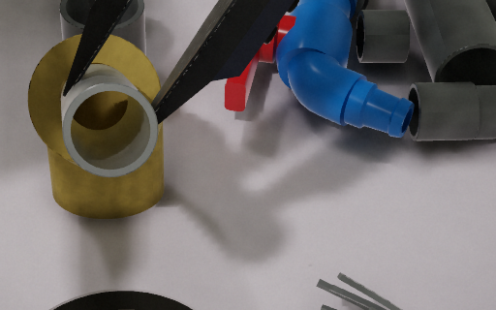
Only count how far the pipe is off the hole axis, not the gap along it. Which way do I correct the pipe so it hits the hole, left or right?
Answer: left
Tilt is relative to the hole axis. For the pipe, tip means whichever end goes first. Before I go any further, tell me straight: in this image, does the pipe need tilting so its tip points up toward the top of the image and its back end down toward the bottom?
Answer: No
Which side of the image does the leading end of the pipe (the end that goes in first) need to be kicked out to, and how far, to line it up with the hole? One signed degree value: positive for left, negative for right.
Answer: -6°
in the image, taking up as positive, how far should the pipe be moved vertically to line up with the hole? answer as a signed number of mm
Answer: +1.8 mm
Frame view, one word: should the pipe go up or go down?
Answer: up
